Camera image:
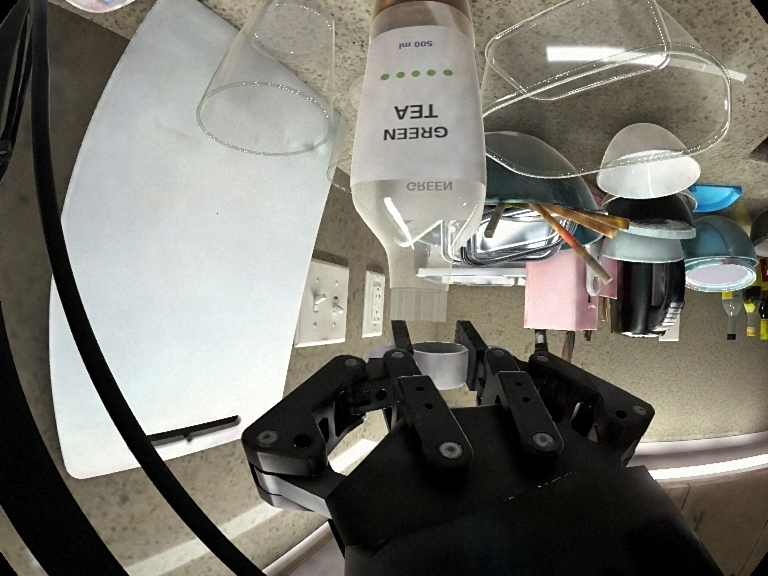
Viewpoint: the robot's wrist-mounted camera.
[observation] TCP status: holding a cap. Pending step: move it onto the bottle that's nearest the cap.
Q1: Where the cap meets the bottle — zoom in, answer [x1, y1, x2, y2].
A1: [330, 260, 480, 410]
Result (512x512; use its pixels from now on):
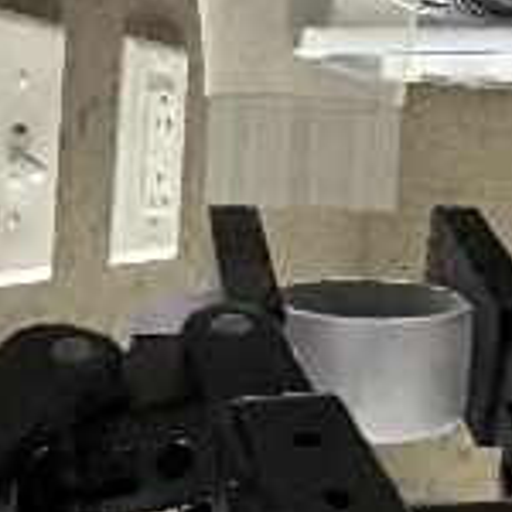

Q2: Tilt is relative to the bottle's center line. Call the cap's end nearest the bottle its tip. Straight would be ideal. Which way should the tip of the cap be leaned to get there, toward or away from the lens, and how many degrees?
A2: Away from the lens, 5°

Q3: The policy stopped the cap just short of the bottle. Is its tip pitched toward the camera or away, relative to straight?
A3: Its tip is pitched toward the camera.

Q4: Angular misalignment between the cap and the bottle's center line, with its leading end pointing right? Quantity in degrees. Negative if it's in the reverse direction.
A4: -1
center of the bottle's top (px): (297, 206)
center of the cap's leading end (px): (366, 298)
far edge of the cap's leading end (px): (364, 278)
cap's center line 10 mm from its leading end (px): (362, 366)
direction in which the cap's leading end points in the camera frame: [0.03, -1.00, -0.02]
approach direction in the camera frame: [0.06, -1.00, 0.06]
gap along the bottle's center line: 0.0127 m
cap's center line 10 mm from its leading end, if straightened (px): (361, 367)
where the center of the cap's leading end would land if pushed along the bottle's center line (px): (372, 208)
